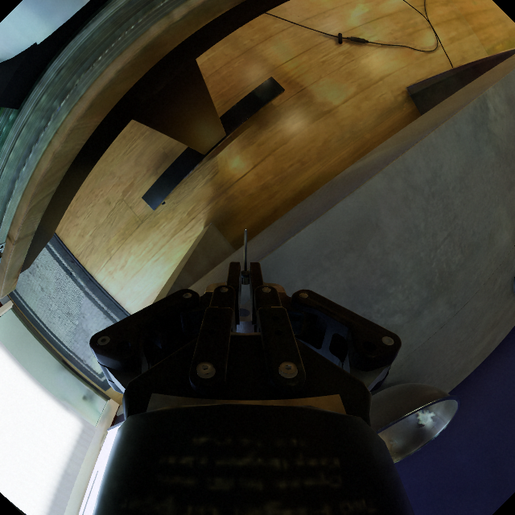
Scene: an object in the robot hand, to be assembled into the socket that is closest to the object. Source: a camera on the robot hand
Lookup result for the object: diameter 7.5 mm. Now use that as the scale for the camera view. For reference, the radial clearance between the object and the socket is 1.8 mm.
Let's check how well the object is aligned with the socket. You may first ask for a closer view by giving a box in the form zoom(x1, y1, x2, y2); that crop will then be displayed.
zoom(190, 220, 300, 330)
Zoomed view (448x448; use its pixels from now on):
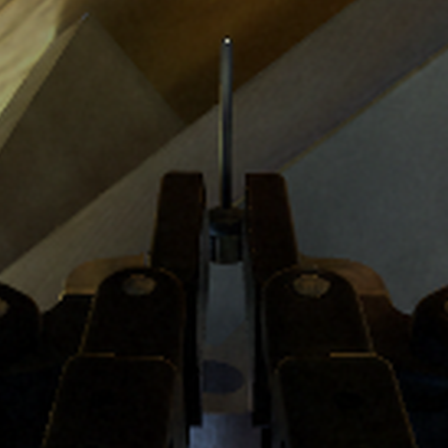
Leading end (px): [225, 256]
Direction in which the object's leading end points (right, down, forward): [-0.03, 0.94, 0.35]
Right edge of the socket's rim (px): [244, 381]
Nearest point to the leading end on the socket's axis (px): [228, 264]
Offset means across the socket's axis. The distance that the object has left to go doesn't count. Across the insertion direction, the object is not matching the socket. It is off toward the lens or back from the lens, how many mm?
Back from the lens, 3.1 mm.
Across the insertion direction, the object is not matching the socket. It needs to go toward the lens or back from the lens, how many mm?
Toward the lens, 3.1 mm.
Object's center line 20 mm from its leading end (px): [225, 146]
